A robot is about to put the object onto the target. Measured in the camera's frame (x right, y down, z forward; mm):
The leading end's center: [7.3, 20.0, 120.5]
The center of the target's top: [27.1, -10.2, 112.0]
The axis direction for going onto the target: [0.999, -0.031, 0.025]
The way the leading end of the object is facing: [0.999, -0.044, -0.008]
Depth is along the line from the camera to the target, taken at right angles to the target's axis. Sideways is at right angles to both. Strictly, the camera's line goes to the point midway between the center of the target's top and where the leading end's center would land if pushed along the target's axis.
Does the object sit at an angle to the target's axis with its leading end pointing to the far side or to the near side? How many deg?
2 deg to the near side
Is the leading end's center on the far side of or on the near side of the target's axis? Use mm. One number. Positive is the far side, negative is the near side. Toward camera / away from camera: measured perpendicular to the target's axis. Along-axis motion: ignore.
10.4
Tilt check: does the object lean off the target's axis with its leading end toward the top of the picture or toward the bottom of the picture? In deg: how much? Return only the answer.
1 deg up
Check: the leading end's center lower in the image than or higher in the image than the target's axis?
Lower
